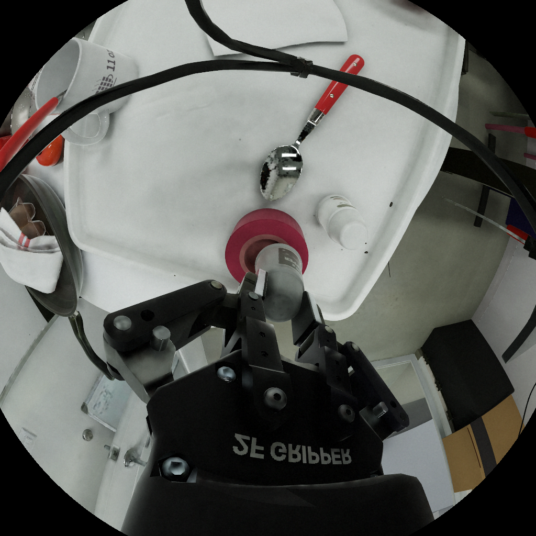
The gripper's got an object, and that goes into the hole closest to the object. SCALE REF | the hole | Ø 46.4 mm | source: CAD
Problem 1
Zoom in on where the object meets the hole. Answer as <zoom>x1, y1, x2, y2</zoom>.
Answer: <zoom>230, 220, 410, 400</zoom>
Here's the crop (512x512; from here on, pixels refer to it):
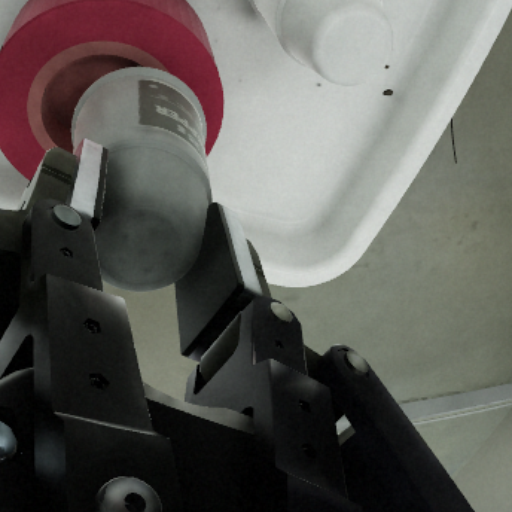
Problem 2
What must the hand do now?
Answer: Swing the object's back end 10° further from the camera, pivoting on its leading end. Shift the object 0.0122 m to the left and 0.0029 m further from the camera. Then guide it straight in.
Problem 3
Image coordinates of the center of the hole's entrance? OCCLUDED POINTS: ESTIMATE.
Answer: [104, 112]
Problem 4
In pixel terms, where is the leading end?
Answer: [138, 130]
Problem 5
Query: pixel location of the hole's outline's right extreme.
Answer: [168, 114]
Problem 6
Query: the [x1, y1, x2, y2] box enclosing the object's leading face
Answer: [71, 66, 205, 190]
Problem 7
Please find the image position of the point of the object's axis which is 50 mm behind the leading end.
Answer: [139, 201]
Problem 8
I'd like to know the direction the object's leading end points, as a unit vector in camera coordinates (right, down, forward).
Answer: [0.04, -0.38, 0.93]
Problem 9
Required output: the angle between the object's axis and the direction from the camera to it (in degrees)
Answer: 22°
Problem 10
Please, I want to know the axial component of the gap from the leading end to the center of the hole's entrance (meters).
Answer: 0.0165 m
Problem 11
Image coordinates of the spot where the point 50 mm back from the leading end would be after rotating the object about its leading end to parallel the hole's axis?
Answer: [141, 229]
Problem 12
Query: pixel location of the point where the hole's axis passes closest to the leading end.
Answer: [102, 137]
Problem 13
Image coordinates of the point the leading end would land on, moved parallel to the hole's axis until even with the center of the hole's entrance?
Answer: [138, 106]
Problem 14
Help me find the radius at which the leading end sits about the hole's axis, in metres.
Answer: 0.0125 m
